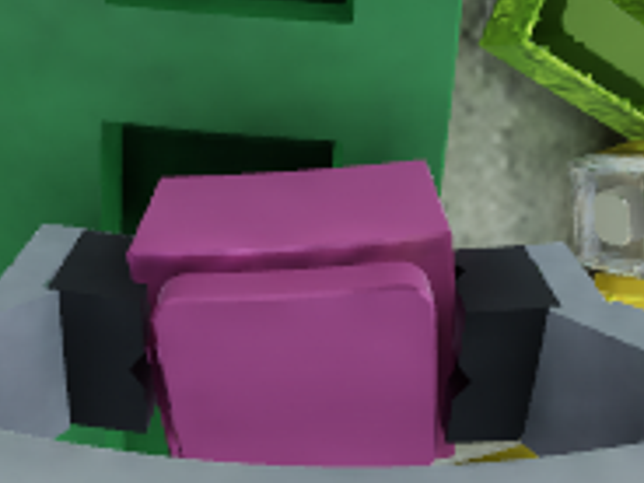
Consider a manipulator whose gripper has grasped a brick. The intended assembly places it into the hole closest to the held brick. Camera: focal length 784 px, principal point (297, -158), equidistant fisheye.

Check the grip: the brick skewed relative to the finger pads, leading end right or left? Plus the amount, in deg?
0°

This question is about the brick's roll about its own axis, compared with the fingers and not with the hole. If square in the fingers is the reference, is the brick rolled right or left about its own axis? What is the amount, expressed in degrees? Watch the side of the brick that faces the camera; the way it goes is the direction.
left, 7°

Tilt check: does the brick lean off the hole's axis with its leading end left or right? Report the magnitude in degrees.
right, 1°

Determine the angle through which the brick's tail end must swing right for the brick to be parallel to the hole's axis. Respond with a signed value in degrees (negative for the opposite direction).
1

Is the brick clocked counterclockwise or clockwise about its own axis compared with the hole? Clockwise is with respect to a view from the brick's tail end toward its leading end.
counterclockwise

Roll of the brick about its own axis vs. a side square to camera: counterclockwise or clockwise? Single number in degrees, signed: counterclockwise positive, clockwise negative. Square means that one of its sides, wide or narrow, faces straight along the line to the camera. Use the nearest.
6

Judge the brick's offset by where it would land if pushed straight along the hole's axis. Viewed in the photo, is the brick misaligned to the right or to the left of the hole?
Right

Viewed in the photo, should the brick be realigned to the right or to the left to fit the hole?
Left

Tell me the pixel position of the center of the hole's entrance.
(215, 239)

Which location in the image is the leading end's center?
(303, 281)

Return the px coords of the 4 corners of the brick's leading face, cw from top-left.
(159, 176), (425, 158), (433, 364), (194, 379)

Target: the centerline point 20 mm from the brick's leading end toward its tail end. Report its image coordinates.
(301, 378)

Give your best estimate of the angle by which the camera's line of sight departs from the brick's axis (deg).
32°

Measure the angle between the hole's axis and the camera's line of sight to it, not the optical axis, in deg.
28°

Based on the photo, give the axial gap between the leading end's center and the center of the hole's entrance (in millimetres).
11.0 mm

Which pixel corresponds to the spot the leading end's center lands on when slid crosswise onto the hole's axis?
(206, 277)

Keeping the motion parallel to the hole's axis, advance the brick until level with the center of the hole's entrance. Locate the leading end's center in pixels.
(302, 242)
